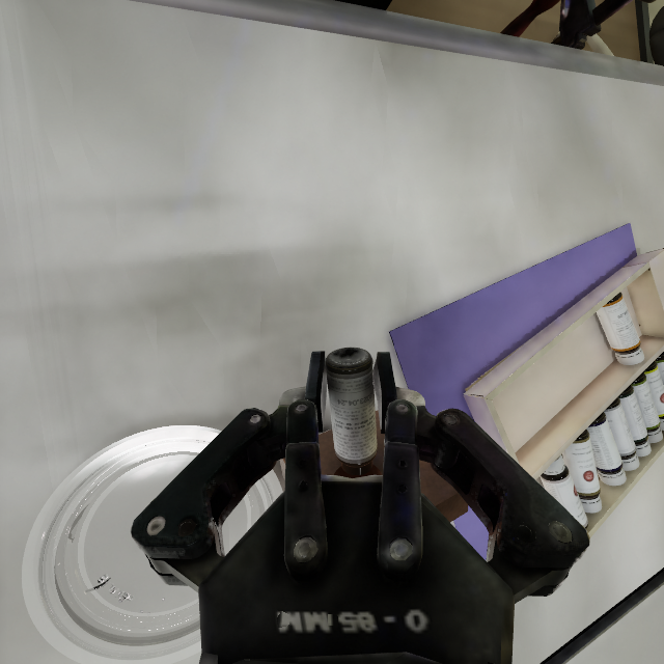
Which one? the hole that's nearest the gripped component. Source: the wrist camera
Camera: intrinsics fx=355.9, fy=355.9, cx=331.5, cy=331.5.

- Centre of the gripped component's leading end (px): x=357, y=463
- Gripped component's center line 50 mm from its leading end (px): x=351, y=390
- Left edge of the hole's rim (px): x=332, y=480
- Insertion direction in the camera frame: [0.10, 0.92, 0.38]
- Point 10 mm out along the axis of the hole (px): x=356, y=465
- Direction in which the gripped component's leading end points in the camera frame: [0.09, 0.92, 0.38]
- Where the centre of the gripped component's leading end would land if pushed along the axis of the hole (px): x=357, y=468

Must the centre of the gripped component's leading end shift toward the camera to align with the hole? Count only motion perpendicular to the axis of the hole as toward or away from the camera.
Yes

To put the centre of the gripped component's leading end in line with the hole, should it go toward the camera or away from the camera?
Toward

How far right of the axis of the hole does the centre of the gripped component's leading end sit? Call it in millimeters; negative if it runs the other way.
1

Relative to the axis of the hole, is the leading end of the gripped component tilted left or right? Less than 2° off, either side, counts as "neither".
neither
